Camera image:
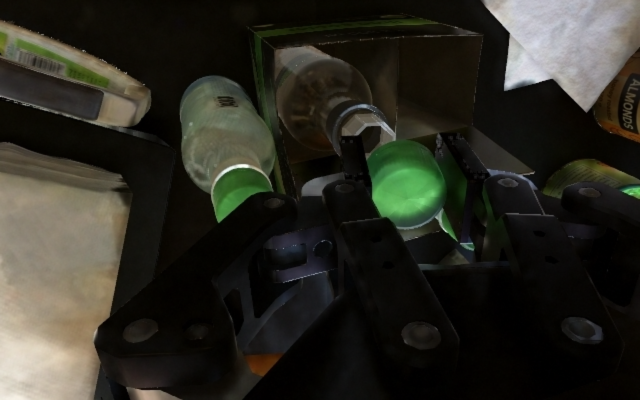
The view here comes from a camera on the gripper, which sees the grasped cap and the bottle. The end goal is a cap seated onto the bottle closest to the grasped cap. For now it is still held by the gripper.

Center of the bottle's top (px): (373, 145)
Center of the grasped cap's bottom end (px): (399, 173)

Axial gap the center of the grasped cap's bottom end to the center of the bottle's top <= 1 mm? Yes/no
No
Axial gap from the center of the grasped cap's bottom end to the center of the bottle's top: 34.0 mm
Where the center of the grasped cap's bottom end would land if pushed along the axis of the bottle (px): (365, 143)

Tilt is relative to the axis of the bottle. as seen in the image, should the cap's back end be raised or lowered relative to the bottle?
it should be raised.

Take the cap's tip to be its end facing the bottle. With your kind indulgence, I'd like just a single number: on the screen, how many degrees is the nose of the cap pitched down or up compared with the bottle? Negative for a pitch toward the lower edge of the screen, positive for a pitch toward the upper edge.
+6.9°

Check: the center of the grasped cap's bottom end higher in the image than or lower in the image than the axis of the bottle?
Higher

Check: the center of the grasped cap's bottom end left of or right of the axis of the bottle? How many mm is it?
3.4 mm left

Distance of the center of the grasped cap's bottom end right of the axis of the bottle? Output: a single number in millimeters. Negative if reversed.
-3.4

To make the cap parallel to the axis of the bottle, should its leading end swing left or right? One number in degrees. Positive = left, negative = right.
14.3

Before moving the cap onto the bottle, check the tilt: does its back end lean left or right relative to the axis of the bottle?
Left
